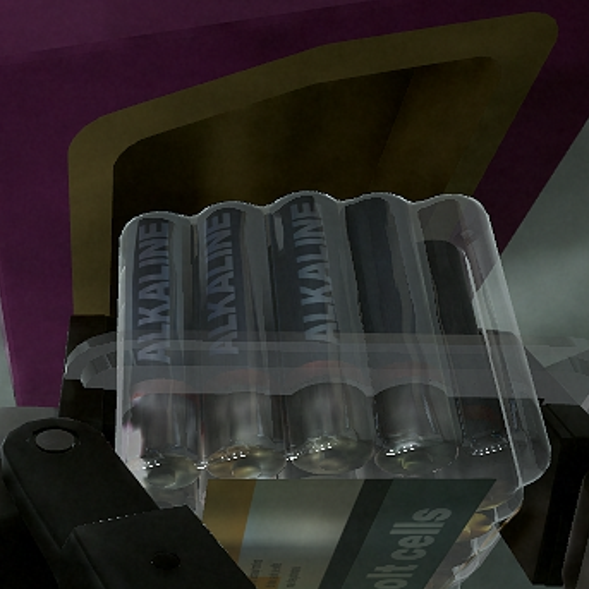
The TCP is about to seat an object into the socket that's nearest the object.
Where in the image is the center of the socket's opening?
[282, 222]
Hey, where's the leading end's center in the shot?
[281, 316]
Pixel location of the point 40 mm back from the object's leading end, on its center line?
[302, 540]
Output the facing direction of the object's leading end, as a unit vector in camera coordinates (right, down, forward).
[-0.01, -0.79, 0.61]
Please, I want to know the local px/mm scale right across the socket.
5.9
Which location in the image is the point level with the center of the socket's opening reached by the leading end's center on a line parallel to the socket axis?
[258, 252]
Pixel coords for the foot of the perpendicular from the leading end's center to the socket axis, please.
[307, 287]
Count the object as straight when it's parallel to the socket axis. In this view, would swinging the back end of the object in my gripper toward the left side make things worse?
Yes
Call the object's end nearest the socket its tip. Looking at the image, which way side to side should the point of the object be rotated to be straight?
Left
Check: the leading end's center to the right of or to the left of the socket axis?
left
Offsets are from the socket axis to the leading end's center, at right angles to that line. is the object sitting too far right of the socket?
no
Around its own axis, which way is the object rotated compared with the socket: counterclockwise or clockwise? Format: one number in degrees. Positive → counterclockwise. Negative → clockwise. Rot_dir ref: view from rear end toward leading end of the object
0
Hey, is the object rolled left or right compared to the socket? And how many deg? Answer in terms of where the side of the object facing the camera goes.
0°
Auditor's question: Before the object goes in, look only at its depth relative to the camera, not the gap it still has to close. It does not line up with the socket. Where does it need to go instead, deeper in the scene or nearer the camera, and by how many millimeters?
Nearer the camera, 7 mm
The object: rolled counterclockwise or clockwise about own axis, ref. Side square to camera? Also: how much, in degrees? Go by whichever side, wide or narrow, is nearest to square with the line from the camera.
clockwise, 10°
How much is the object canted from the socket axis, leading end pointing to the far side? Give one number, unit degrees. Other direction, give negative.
11
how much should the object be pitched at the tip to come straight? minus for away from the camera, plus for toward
+11°
